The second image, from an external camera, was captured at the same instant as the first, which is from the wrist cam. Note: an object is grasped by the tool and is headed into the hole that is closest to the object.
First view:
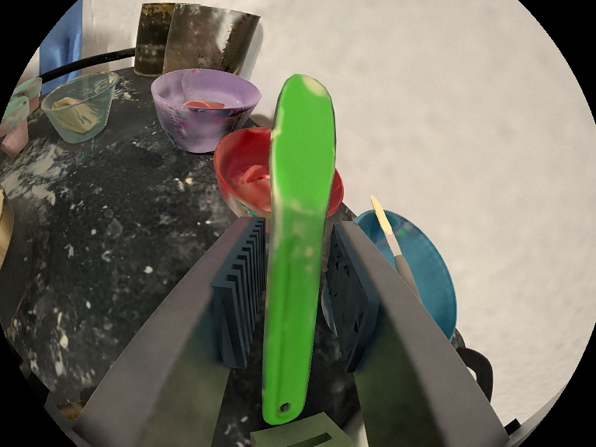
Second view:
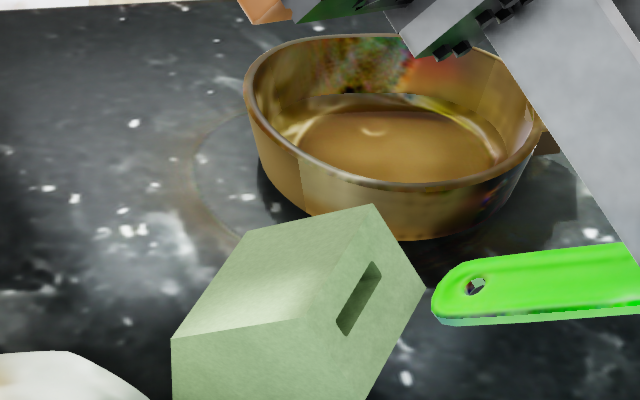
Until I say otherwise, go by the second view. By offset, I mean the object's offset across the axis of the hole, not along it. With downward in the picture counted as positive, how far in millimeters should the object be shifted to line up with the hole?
-2 mm
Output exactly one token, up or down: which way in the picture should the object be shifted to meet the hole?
up
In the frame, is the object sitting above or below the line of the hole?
Below
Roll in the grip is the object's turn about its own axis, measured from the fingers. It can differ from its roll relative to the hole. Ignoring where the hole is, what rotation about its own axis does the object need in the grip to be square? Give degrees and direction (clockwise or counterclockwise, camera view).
33° clockwise
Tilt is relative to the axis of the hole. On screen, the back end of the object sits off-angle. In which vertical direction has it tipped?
Down
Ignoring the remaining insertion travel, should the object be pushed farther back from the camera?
No.
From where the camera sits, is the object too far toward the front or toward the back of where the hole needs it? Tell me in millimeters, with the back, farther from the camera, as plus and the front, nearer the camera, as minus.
+13 mm
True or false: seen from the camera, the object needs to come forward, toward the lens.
True
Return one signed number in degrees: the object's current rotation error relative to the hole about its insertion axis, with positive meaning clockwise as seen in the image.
-5
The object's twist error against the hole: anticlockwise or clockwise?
The twist error is anticlockwise.
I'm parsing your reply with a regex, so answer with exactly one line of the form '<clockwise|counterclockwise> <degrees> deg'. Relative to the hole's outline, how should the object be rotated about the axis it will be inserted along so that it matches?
clockwise 5 deg
